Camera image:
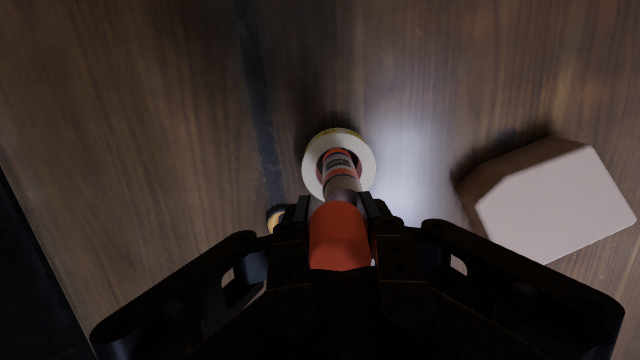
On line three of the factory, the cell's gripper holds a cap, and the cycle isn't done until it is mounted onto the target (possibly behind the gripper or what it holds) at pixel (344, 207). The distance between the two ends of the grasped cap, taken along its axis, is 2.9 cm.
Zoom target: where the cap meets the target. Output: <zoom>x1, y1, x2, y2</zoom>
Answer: <zoom>250, 150, 380, 280</zoom>
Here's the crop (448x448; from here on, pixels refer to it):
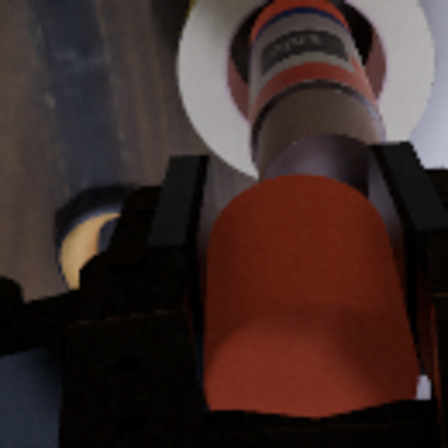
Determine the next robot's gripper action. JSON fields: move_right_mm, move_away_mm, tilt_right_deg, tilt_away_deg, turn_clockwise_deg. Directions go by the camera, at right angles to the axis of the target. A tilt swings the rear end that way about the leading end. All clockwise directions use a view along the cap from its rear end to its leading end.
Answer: {"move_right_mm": 5.7, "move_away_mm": 3.5, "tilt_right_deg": 0, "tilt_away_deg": -7, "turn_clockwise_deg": 0}
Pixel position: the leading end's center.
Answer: [298, 251]
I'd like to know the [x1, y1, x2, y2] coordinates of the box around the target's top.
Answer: [258, 132, 396, 257]
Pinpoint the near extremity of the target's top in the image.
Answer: [318, 133]
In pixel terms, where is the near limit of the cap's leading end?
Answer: [287, 174]
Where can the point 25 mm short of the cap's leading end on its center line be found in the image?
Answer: [310, 367]
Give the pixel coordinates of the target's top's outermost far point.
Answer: [334, 257]
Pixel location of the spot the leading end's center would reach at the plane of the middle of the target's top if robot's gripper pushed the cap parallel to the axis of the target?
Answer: [291, 182]
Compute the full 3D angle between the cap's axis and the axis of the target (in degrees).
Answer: 7 deg
